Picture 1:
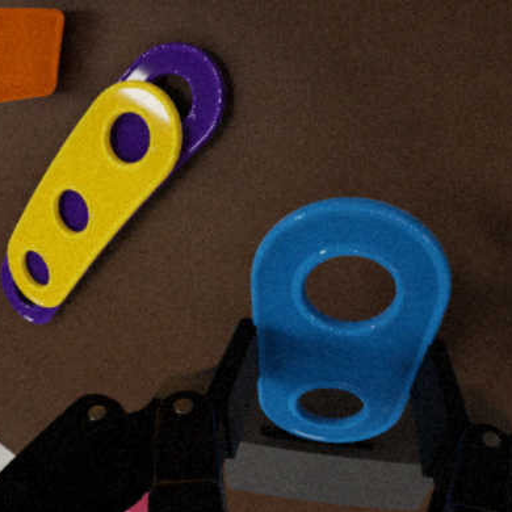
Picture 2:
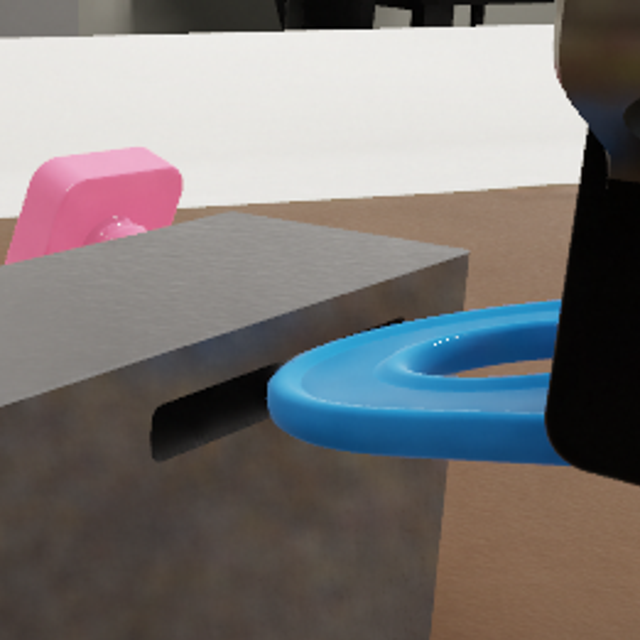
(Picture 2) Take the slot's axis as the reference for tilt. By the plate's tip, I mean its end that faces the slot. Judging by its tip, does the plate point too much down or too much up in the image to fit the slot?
down

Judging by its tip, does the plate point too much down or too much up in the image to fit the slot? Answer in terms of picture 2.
down

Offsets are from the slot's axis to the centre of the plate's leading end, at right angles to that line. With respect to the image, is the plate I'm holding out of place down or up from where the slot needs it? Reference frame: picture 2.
up

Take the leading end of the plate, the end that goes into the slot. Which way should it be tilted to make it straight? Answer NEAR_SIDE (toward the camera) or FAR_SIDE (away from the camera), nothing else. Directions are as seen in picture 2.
NEAR_SIDE

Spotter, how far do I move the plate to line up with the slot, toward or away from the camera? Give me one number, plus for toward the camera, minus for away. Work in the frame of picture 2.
-4.2 mm

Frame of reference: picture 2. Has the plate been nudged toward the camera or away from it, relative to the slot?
Toward it
